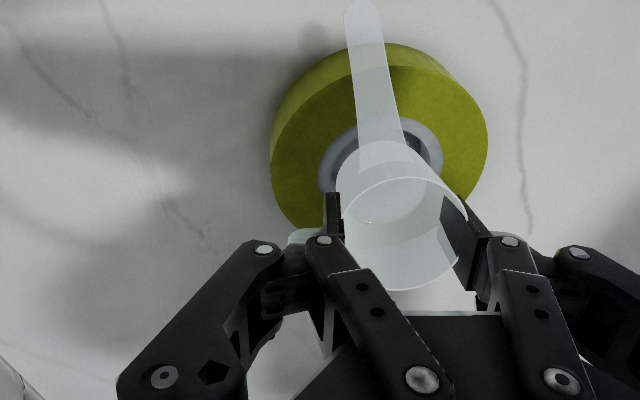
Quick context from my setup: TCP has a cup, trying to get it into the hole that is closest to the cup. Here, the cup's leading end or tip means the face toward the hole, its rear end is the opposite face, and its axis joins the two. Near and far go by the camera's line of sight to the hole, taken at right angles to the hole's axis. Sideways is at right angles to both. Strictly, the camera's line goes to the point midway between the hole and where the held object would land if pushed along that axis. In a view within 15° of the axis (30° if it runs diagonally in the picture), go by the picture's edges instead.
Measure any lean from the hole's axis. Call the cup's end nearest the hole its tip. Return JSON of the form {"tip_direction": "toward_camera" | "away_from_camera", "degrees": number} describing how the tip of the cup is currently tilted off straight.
{"tip_direction": "away_from_camera", "degrees": 14.9}

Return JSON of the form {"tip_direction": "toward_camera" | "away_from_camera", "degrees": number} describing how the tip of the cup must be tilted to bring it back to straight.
{"tip_direction": "toward_camera", "degrees": 14.9}

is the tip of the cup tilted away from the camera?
yes

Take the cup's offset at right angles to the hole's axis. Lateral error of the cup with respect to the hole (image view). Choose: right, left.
Left

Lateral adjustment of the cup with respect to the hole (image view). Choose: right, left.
Right
